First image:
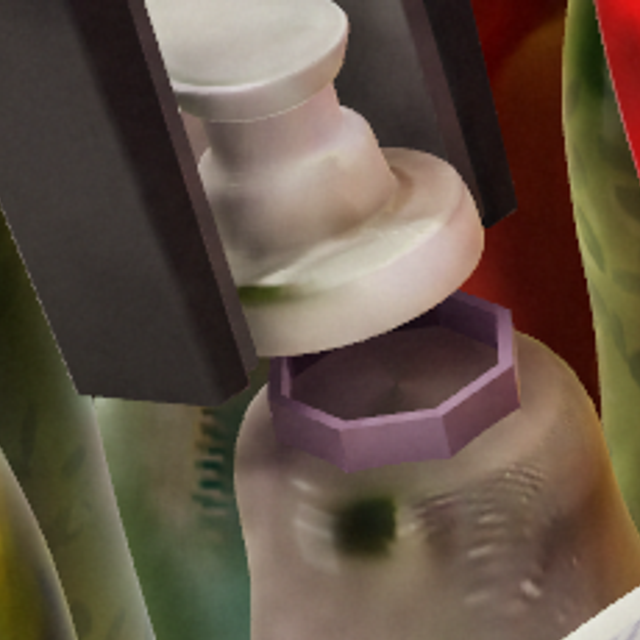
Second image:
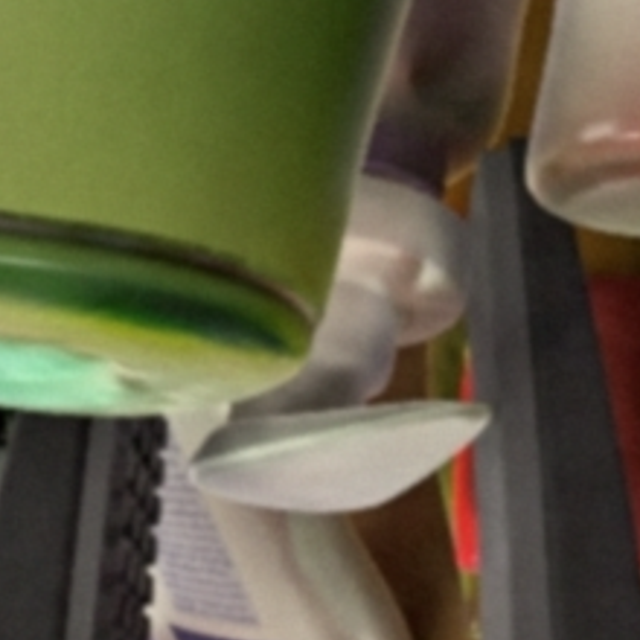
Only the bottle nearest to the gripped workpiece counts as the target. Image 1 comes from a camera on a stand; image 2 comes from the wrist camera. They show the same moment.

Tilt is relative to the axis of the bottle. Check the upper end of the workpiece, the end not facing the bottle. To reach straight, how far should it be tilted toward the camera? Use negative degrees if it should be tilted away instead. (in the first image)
6°
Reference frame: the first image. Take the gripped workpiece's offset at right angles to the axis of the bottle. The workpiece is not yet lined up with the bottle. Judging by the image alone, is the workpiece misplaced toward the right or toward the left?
Toward the left
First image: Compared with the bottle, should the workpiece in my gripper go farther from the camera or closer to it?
It should go closer to the camera.
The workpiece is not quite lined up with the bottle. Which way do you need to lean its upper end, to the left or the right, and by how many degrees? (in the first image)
To the right, 6°
